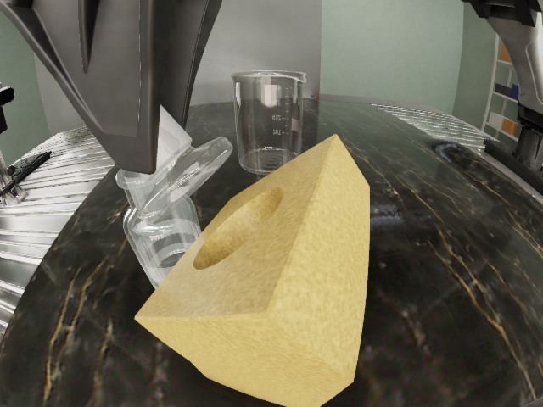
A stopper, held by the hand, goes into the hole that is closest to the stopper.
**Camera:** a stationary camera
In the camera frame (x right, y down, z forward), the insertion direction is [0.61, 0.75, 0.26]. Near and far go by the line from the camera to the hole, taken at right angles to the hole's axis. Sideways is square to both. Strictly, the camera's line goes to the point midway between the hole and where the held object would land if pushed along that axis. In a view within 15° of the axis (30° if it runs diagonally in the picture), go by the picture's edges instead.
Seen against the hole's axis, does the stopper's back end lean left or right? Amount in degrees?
left, 1.6°

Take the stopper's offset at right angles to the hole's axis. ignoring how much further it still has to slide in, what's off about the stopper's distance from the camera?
it's too far

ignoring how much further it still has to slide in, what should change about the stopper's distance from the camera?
make it closer

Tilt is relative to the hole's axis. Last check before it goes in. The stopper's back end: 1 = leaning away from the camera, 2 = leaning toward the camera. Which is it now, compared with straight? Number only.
2
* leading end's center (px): (191, 185)
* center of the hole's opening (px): (236, 225)
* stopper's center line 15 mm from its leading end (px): (162, 152)
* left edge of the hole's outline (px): (193, 264)
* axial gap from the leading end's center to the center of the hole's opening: 19.9 mm
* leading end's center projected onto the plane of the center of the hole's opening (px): (229, 229)
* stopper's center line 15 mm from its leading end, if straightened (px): (163, 151)
